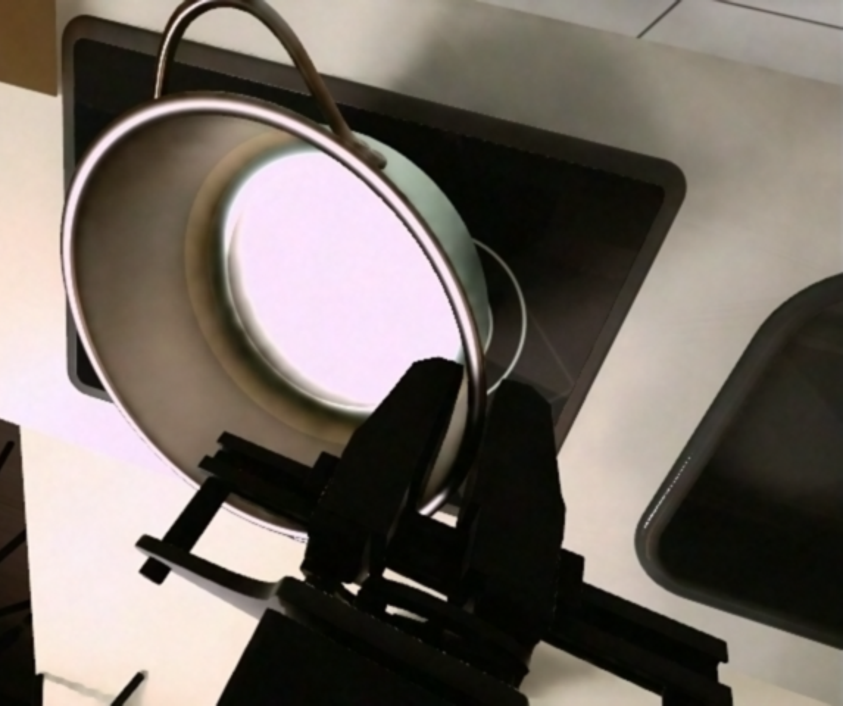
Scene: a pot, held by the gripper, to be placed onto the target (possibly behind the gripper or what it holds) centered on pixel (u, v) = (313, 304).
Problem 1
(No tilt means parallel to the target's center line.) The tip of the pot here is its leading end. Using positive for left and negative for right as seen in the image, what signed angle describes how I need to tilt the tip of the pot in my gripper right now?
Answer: 12°

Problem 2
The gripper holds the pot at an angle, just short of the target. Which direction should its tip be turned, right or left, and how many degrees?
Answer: Left, 12 degrees

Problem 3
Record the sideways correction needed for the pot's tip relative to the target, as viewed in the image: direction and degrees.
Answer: Left, 12°

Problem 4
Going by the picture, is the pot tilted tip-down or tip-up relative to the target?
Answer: tip-up

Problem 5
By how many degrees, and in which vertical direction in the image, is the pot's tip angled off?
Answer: 8° up

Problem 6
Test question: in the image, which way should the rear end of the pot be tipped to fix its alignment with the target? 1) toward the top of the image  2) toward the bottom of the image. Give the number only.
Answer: 1

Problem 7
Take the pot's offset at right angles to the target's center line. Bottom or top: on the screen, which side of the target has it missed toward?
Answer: top

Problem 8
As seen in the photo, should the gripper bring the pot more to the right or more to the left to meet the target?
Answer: It should bring it more to the left.
